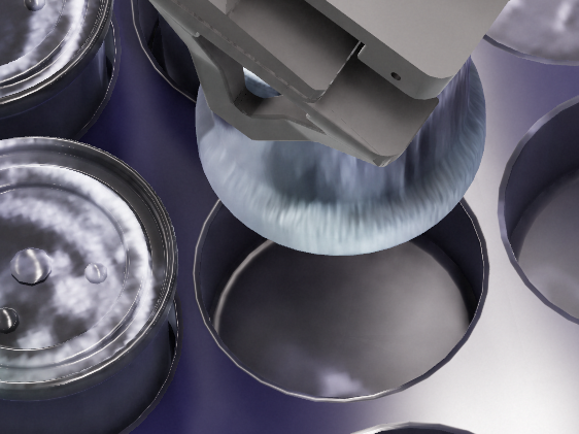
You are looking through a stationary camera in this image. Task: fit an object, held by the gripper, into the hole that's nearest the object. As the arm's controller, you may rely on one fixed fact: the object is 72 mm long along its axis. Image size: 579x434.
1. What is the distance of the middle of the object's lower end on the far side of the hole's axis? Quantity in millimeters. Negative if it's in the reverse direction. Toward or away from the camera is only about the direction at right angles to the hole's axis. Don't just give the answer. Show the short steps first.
Leading end at (341, 133), hole at (342, 270)
Gap along the axis ≈ 50.8 mm
Pushed straight in, it lands at (346, 239)
Its miss has a component of 31.0 px away from the camera
Scale that way ≈ 3.4 px/mm
Offset = 31.0 / 3.4 = 9.1 mm
Answer: 9.1
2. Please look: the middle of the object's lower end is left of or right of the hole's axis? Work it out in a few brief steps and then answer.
Leading end at (341, 133), hole at (342, 270)
Gap along the axis ≈ 50.8 mm
Pushed straight in, it lands at (346, 239)
Its miss has a component of 5.5 px right
Scale that way ≈ 3.95 px/mm
Offset = 5.5 / 3.95 = 1.4 mm
Answer: right
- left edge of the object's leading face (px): (197, 140)
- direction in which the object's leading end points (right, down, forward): [-0.03, 0.50, 0.86]
